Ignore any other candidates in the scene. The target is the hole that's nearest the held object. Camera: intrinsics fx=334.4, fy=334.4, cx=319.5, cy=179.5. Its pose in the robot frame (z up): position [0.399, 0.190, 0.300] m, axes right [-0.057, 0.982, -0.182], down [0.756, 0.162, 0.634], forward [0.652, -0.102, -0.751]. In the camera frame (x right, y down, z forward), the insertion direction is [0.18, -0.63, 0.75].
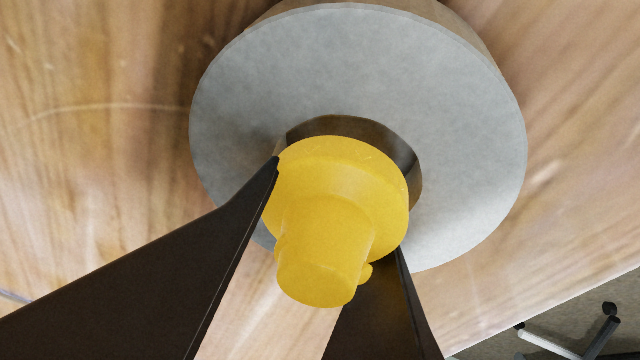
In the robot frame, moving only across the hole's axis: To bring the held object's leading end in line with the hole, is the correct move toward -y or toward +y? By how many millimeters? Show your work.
Move to the right ≈ 1.3 mm, along [0.06, 1.00, 0.00]
Move away from the viewer ≈ -3.8 mm, along [1.00, -0.06, 0.00]
y: 1.3 × 1.0 + -3.8 × -0.06 = 1.5 mm
Final answer: +y, 1.5 mm

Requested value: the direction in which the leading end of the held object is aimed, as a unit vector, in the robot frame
[0.00, 0.01, -1.00]

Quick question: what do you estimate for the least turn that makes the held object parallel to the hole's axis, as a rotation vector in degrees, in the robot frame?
[-1, 0, 0]

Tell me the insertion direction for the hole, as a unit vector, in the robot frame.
[0.00, 0.00, -1.00]

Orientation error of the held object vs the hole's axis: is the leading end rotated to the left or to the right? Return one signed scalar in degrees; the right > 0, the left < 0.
1

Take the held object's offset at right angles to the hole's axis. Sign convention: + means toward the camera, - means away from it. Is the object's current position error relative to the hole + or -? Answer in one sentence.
The error is -.

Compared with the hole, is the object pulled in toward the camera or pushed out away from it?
Pushed out

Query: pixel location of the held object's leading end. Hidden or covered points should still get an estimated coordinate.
(336, 194)

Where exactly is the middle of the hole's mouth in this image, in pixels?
(343, 182)

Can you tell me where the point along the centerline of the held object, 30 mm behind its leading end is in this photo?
(314, 284)

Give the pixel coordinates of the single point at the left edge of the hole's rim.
(269, 166)

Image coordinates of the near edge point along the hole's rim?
(357, 115)

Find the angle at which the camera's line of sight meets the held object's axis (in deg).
43 degrees

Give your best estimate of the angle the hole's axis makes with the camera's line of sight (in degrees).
41 degrees

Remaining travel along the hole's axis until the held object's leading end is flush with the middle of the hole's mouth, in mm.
1.7 mm

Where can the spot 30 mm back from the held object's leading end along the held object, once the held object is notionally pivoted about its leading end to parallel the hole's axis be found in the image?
(316, 285)

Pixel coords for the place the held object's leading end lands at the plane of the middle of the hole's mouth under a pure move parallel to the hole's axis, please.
(337, 190)

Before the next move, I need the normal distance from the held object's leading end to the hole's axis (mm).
4.0 mm
